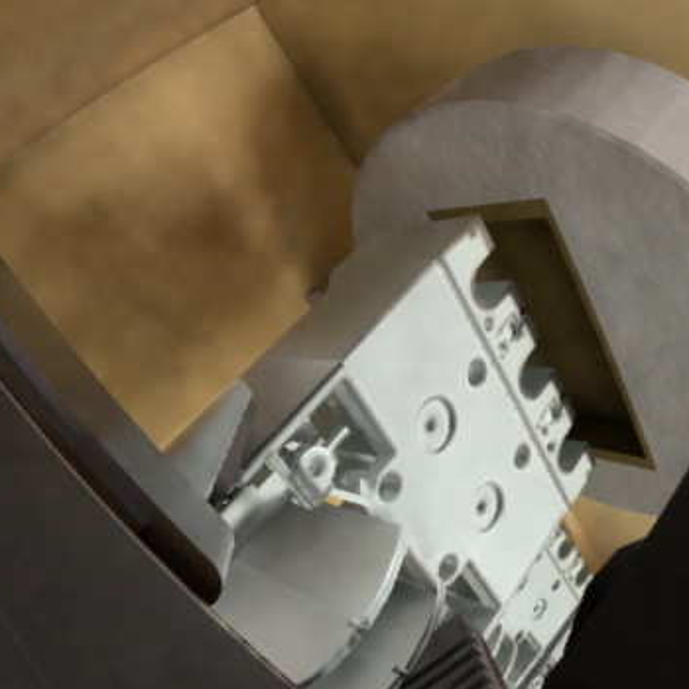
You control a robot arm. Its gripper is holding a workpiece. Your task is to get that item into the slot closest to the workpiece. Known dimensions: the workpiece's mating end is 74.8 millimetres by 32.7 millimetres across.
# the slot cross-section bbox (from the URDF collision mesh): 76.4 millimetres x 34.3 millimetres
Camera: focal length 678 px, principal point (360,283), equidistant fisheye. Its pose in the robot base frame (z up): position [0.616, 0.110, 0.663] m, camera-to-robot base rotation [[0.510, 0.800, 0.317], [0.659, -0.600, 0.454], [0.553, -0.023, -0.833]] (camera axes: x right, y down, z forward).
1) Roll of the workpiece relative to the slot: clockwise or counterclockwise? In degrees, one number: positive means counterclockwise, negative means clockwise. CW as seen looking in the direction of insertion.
0
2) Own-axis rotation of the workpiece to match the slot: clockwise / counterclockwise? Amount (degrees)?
0°
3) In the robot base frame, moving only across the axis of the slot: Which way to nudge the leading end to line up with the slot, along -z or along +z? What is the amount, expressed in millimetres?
5.0 mm +z
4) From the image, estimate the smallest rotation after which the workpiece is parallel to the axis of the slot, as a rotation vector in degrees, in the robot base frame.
[6, 0, 0]
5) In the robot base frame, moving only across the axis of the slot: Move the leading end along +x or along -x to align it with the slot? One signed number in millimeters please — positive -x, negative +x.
-9.5
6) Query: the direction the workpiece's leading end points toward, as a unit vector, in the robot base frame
[0.01, 0.99, -0.11]
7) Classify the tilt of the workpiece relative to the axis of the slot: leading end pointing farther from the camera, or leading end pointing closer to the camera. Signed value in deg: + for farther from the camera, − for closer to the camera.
5
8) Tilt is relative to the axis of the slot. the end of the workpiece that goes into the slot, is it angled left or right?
left
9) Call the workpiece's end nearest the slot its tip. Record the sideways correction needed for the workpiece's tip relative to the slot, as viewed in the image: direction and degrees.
Right, 3°
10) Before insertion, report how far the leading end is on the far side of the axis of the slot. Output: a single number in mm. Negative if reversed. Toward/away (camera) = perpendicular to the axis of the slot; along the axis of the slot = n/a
-1.7
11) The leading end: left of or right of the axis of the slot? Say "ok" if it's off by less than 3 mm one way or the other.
Left
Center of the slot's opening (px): (550,347)
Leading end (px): (491,352)
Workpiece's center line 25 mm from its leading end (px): (436,424)
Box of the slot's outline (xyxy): [439, 217, 646, 459]
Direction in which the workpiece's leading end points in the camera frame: [0.60, -0.59, 0.54]
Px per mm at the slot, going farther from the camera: 2.2
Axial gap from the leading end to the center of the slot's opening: 13.3 mm
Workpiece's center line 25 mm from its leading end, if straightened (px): (428,423)
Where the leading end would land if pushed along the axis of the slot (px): (520,318)
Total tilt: 6°
